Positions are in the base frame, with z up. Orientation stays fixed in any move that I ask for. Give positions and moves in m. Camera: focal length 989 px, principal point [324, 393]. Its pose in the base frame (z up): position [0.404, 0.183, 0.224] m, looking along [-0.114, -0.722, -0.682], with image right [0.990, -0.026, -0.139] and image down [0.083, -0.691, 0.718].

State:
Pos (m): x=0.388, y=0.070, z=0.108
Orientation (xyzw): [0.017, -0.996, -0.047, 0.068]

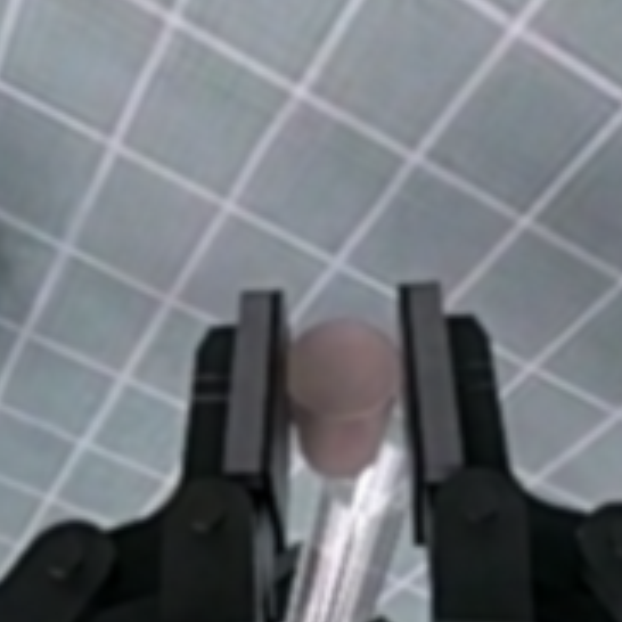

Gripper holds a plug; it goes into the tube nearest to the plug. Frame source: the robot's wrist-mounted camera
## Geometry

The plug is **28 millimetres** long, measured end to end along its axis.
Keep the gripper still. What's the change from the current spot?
x=0.000, y=0.000, z=0.000

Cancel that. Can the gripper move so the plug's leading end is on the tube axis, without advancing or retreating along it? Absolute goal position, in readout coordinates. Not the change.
x=0.394, y=0.069, z=0.109
